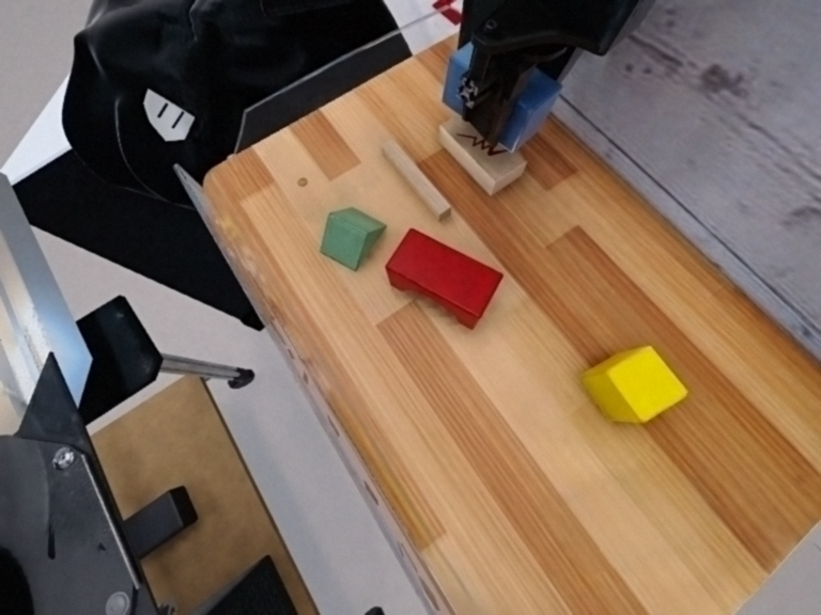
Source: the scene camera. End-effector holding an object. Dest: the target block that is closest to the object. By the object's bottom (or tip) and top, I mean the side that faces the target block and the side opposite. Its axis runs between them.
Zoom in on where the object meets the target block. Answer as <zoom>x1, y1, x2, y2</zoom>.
<zoom>390, 60, 580, 250</zoom>
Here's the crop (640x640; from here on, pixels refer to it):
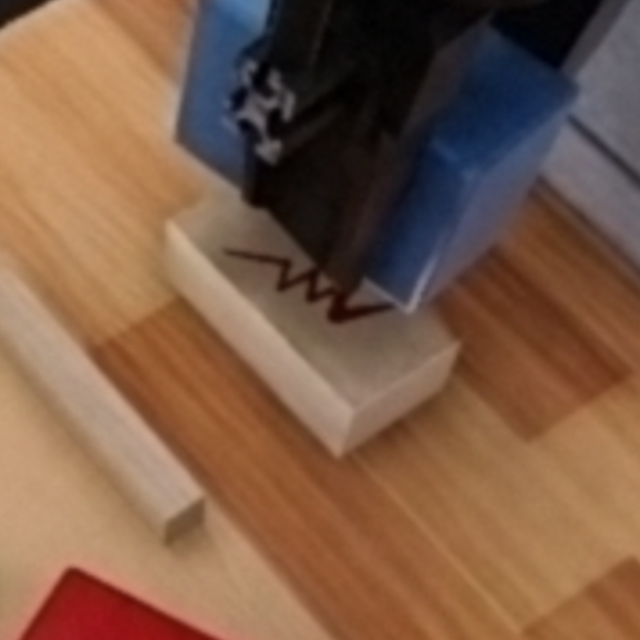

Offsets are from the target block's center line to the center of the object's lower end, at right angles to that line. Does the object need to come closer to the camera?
Yes.

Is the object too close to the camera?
No.

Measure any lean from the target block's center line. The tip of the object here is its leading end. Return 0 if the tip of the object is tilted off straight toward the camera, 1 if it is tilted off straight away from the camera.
0

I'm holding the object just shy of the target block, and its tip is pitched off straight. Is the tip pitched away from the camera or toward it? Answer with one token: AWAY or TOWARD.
TOWARD

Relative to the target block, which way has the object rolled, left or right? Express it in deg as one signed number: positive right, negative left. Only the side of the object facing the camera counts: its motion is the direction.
8.7

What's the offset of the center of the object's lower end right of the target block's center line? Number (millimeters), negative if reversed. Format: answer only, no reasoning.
0.9

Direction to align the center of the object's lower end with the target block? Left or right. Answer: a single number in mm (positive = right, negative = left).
-0.9

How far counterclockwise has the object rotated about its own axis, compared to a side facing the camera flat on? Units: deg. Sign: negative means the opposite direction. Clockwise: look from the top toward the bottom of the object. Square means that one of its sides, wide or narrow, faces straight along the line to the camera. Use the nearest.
-28.7
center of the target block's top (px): (311, 277)
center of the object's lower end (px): (336, 188)
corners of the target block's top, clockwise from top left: (164, 219), (272, 151), (465, 338), (354, 414)
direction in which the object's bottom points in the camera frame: [-0.03, 0.35, 0.94]
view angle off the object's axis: 52.0 degrees
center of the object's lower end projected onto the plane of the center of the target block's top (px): (318, 264)
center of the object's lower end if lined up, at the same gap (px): (328, 201)
